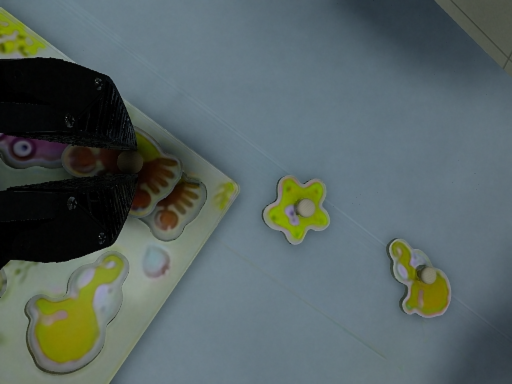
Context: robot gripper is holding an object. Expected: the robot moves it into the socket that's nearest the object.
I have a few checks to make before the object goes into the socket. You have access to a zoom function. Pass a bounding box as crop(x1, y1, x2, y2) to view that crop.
crop(10, 50, 280, 320)
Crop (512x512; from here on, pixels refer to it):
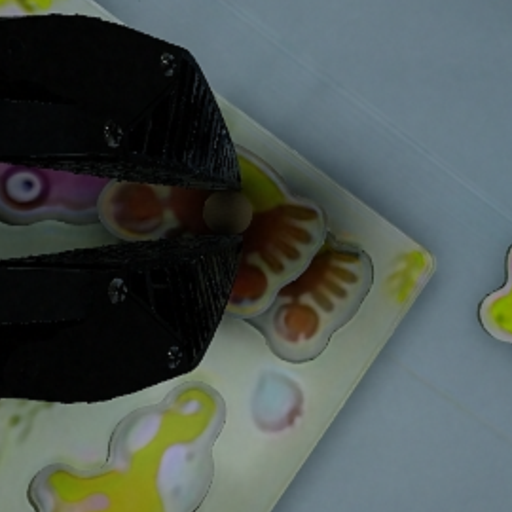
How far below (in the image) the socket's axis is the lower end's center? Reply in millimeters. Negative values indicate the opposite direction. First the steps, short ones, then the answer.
Lower end at (218, 216), socket at (273, 268)
Gap along the axis ≈ 14.9 mm
Pushed straight in, it lands at (219, 222)
Its miss has a component of 43.4 px toward the top of the picture
Scale that way ≈ 3.11 px/mm
Offset = 43.4 / 3.11 = 14.0 mm
=> -14.0
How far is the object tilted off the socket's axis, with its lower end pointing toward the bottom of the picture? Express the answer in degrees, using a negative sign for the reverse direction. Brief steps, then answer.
Lower end at (218, 216)
10 mm back along its center line: (219, 216)
If it were straight, that would be at (216, 211)
The difference has a component of 5.6 px toward the bottom of the picture
At about 3.49 px/mm, that's 5.6 / 3.49 = 1.6 mm
Its top leans asin(1.6 / 10) = 9° that way, so its lower end points toward the top of the picture
=> -9
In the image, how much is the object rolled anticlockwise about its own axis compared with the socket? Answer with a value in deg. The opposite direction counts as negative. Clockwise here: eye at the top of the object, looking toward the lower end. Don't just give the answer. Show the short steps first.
Across its lower end, its midline runs from (168, 273) to (265, 160)
Matched to the socket, that would run from (169, 273) to (265, 160)
So it's rolled about 1° clockwise
=> -1
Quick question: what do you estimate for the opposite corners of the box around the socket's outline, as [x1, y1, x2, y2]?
[167, 172, 373, 361]
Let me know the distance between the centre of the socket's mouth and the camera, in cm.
23.6 cm
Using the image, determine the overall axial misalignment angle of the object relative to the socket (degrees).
10°
